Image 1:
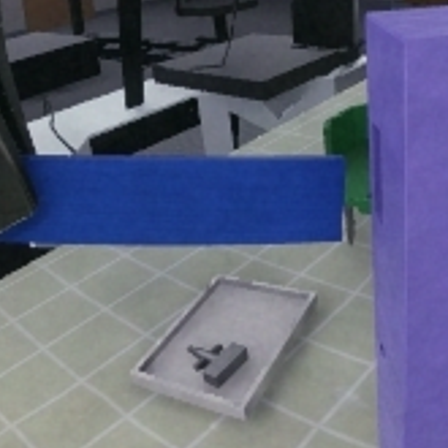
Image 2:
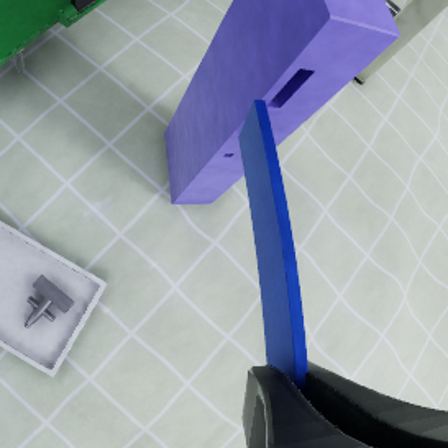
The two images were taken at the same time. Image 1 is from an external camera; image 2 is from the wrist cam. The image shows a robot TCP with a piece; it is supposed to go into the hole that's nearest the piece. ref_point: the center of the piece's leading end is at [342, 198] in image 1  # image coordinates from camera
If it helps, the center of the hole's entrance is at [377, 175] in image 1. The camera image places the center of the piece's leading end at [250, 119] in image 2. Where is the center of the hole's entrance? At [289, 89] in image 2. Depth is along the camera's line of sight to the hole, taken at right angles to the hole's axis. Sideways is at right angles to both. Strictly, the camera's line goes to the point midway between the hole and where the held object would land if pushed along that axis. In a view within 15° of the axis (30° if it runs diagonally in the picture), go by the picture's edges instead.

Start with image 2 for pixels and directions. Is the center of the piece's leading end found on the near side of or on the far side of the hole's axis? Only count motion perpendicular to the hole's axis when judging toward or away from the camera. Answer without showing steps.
far side
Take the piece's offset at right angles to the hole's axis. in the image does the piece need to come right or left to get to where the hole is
right
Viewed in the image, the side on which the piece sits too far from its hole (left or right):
Left
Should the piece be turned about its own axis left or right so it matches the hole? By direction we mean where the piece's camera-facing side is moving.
right
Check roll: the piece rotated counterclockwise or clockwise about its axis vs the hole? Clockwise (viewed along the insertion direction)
counterclockwise
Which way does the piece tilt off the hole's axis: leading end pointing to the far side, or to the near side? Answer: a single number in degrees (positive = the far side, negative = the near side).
7.4
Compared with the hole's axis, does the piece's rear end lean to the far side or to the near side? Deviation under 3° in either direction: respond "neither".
near side
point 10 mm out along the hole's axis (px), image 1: [338, 181]
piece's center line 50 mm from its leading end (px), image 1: [155, 201]
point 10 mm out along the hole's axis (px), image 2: [295, 115]
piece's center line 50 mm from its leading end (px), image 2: [274, 256]
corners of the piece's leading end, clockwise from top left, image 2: [253, 99], [265, 99], [247, 137], [237, 137]
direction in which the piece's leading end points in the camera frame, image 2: [-0.03, -0.95, 0.31]
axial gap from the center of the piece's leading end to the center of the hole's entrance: 6.7 mm
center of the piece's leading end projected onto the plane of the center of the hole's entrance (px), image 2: [247, 103]
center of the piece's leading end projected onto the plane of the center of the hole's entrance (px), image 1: [366, 194]
